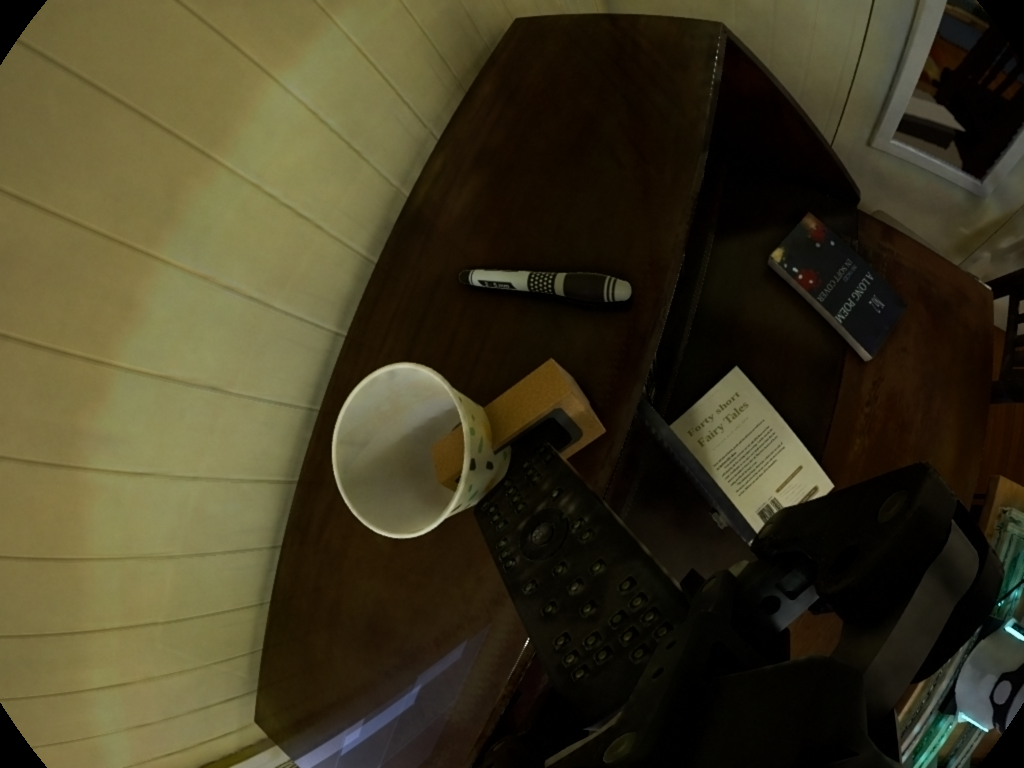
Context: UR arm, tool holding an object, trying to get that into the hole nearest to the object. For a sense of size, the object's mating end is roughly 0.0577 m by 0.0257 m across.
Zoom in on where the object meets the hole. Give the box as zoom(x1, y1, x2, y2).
zoom(350, 278, 840, 768)
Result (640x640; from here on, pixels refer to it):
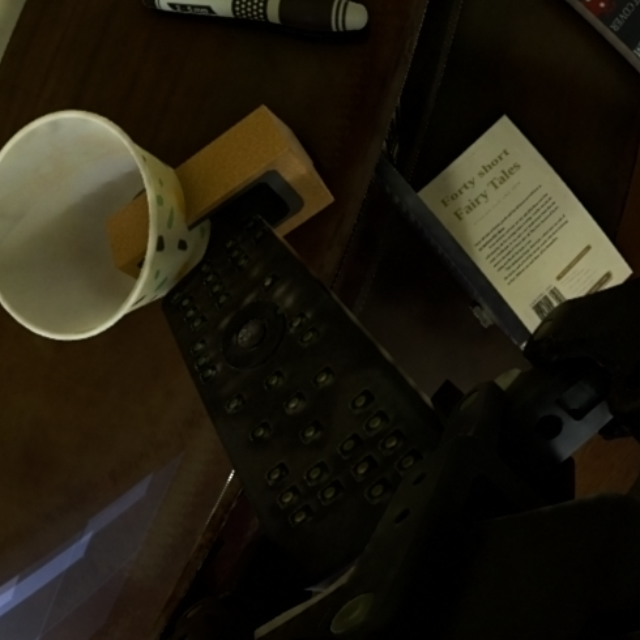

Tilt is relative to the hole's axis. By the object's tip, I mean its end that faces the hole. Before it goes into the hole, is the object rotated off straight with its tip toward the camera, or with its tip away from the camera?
It's rotated with its tip away from the camera.

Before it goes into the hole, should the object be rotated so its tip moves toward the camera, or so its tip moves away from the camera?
It should be rotated so its tip moves toward the camera.

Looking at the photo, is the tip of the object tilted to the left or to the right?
To the left.

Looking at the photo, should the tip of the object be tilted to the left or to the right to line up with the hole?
To the right.

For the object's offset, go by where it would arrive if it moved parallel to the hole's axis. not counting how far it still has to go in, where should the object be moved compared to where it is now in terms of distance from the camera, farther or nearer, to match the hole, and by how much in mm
nearer, 3.4 mm

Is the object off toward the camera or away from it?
away

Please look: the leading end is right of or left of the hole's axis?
Left

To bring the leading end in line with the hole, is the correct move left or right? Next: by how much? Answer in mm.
Right, 6.4 mm

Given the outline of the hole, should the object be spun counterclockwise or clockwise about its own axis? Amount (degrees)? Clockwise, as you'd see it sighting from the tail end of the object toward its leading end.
Clockwise, 1 deg

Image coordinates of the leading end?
(220, 269)

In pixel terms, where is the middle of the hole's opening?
(222, 235)

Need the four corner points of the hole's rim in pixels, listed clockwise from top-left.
(149, 259), (263, 179), (294, 210), (187, 281)

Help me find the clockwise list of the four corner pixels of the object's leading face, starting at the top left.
(159, 297), (248, 211), (279, 240), (195, 321)

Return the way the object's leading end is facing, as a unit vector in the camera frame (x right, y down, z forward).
[-0.32, -0.32, 0.89]

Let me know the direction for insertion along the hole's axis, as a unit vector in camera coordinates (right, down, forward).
[-0.29, -0.62, 0.73]

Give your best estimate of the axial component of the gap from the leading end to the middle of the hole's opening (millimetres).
14.4 mm

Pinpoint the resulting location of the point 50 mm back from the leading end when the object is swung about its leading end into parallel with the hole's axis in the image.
(260, 367)

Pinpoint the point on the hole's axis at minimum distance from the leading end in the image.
(233, 259)

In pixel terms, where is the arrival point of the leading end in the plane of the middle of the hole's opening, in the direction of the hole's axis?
(211, 244)
